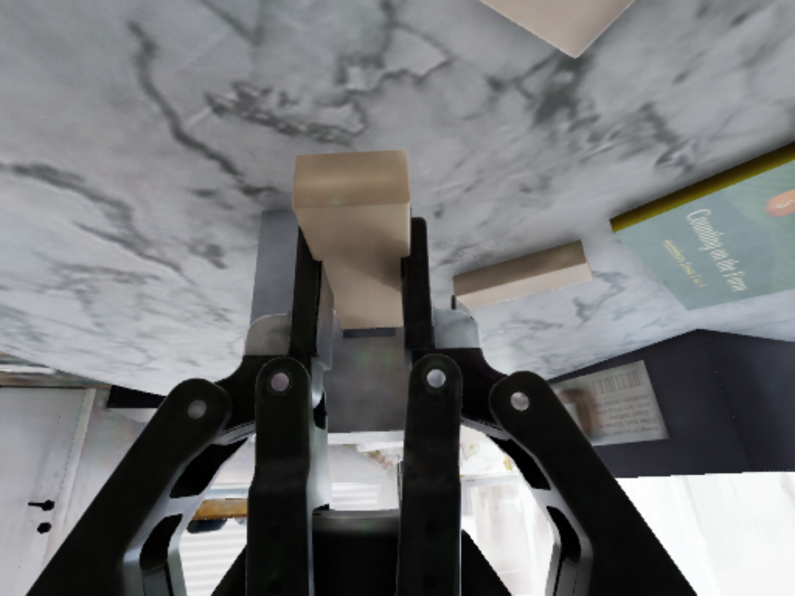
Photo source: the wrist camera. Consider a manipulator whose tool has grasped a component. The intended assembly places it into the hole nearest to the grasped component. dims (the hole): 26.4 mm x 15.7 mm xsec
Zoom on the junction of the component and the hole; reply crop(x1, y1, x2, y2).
crop(270, 120, 580, 430)
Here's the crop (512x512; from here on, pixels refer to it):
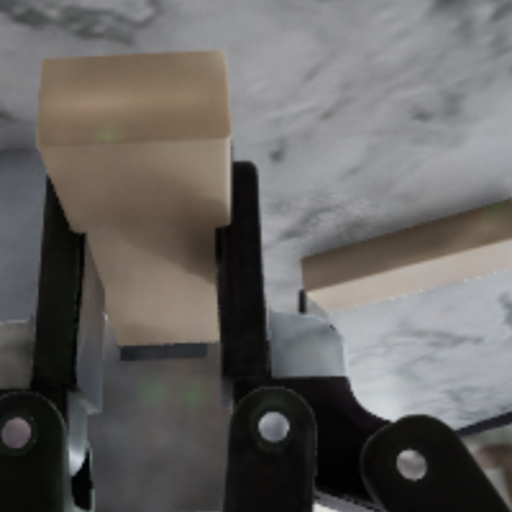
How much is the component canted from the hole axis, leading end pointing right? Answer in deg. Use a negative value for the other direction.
0
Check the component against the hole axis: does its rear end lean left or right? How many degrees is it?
0°
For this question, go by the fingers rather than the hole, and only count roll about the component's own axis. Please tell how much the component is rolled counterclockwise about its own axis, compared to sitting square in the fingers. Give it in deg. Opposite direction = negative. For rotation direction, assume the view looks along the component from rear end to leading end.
2
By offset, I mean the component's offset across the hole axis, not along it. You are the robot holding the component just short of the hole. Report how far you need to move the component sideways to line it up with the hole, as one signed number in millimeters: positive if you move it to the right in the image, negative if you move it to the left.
-6 mm
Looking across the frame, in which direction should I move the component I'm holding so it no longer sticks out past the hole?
To the left.
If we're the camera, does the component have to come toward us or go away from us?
away from us
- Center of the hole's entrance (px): (152,329)
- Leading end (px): (173,314)
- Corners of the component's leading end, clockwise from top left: (118,288), (227,282), (230,341), (117,347)
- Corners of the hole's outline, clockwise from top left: (100,302), (205,297), (207,357), (98,362)
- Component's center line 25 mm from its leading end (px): (164,265)
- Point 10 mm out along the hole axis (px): (148,314)
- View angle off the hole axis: 22°
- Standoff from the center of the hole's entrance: 1.4 cm
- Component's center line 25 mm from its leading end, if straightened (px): (163,265)
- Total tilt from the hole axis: 0°
